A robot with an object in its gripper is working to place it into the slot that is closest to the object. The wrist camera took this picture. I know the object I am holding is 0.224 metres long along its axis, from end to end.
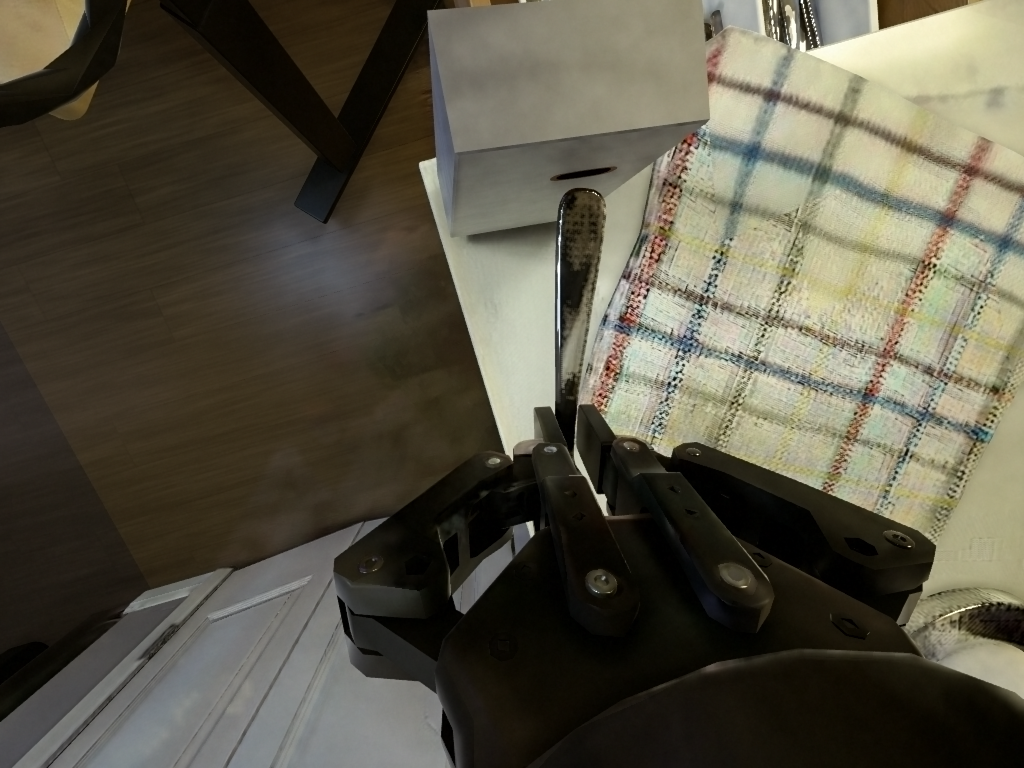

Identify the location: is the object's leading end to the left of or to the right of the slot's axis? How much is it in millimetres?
0.3 mm left
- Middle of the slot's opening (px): (583, 173)
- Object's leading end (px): (584, 187)
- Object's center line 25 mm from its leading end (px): (578, 257)
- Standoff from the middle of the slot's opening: 4.4 mm
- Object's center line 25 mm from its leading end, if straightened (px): (593, 256)
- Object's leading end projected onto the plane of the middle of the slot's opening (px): (582, 175)
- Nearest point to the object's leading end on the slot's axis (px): (585, 186)
